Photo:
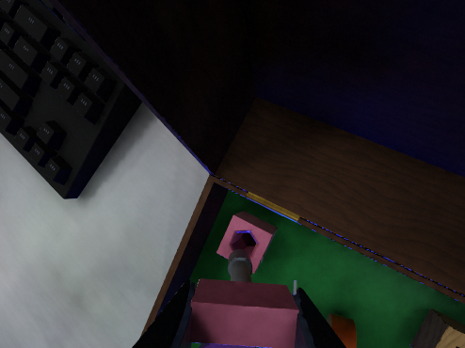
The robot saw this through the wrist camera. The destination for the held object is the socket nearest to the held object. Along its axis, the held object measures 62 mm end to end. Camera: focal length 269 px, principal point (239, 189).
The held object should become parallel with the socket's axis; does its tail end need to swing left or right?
left
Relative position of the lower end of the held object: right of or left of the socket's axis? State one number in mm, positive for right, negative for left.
3
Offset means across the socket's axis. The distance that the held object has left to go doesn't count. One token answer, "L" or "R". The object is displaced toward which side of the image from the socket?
R
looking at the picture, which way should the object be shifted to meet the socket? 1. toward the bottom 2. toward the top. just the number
2
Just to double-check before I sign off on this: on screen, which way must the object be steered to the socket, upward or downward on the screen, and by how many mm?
Upward, 3 mm
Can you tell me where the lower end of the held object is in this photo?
(239, 260)
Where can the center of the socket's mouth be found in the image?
(243, 244)
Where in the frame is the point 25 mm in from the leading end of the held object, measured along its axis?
(240, 277)
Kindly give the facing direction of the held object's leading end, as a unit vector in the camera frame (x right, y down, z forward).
[-0.02, -0.03, 1.00]
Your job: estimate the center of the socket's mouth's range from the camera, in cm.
16.2 cm
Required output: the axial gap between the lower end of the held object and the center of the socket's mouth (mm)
23
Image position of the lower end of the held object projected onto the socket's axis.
(232, 254)
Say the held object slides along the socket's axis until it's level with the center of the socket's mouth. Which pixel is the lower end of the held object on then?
(249, 249)
